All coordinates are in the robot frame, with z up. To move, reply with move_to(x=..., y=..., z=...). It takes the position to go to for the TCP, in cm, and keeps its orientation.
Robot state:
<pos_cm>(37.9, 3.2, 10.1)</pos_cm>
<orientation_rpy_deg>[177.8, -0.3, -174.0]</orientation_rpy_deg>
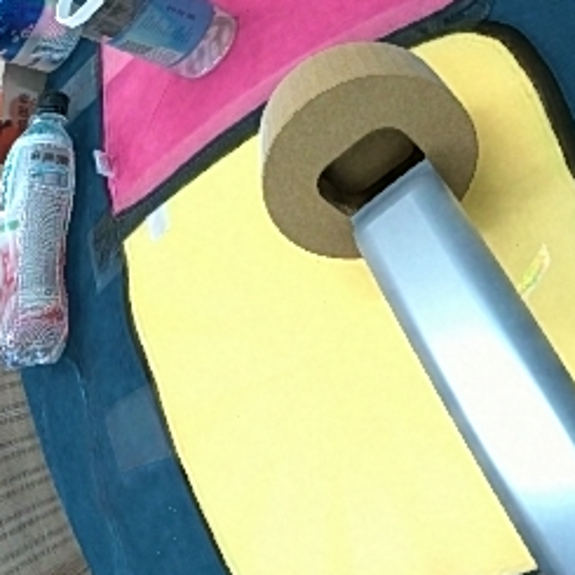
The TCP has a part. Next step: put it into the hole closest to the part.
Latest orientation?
[177.8, -0.3, -174.0]

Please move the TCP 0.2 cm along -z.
move_to(x=37.9, y=3.2, z=9.9)
